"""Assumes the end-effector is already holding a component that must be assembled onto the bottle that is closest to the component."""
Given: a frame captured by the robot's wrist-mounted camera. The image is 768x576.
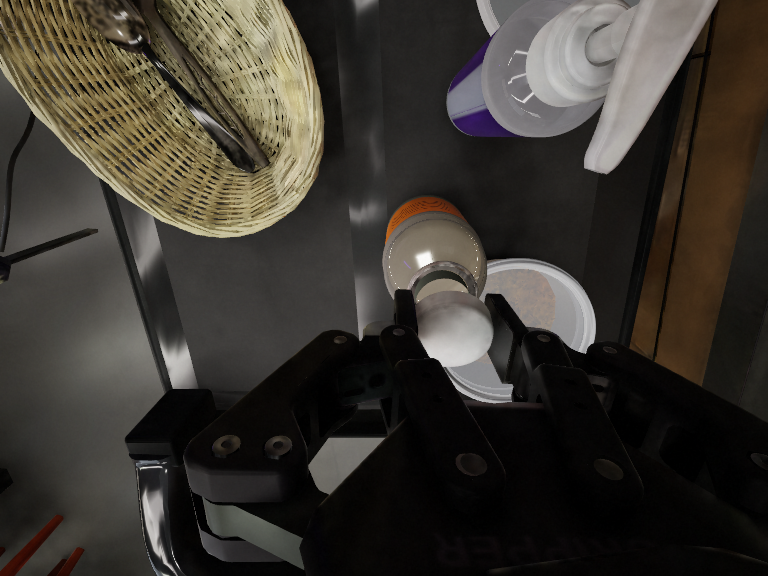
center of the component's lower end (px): (449, 323)
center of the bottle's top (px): (443, 298)
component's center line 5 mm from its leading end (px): (449, 331)
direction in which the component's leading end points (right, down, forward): [0.05, -0.61, 0.79]
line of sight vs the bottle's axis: 24°
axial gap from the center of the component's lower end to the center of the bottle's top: 2.4 cm
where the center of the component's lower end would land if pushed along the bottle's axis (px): (443, 300)

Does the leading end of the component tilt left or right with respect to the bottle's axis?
right

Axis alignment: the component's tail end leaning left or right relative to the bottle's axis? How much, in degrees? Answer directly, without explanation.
left, 5°

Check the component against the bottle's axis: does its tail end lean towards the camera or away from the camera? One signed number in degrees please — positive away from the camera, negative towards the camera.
15

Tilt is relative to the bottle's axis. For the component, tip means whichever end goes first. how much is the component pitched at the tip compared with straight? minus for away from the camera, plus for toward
+15°
